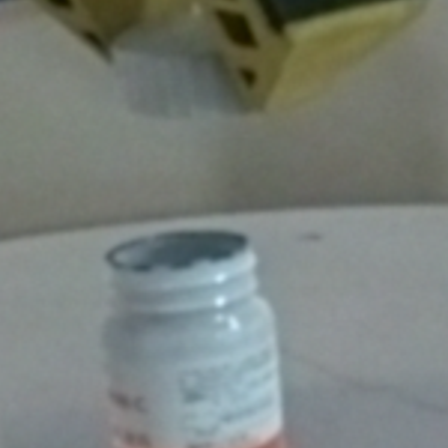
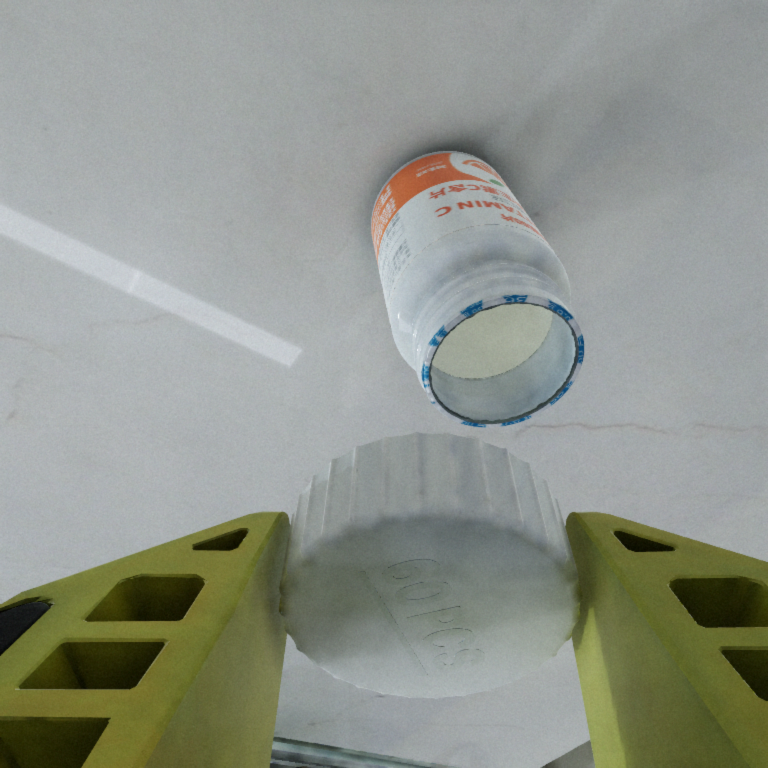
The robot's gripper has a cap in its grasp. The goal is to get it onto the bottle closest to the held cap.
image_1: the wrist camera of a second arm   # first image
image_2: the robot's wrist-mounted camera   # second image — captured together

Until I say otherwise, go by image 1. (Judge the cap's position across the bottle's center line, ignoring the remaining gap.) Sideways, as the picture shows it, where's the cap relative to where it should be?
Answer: Too far right
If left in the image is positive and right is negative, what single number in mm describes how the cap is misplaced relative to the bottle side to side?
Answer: -12 mm
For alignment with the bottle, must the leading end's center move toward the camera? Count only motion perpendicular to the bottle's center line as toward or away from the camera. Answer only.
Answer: No
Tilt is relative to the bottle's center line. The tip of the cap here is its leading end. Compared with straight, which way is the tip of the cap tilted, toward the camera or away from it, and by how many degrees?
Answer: Away from the camera, 9°
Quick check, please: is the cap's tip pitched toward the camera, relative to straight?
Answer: No
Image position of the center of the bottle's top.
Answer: [177, 247]
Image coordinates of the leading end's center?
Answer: [215, 92]
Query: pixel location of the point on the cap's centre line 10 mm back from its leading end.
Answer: [212, 52]
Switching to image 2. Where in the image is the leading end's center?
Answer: [425, 535]
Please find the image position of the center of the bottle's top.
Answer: [504, 367]
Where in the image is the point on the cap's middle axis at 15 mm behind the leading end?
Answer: [429, 618]
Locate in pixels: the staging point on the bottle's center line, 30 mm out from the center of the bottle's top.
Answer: [547, 469]
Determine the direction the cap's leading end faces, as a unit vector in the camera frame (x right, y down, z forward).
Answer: [0.02, -0.56, 0.83]
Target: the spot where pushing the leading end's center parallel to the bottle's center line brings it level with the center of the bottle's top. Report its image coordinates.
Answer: [392, 370]
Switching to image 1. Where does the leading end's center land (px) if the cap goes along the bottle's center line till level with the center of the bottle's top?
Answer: [230, 263]
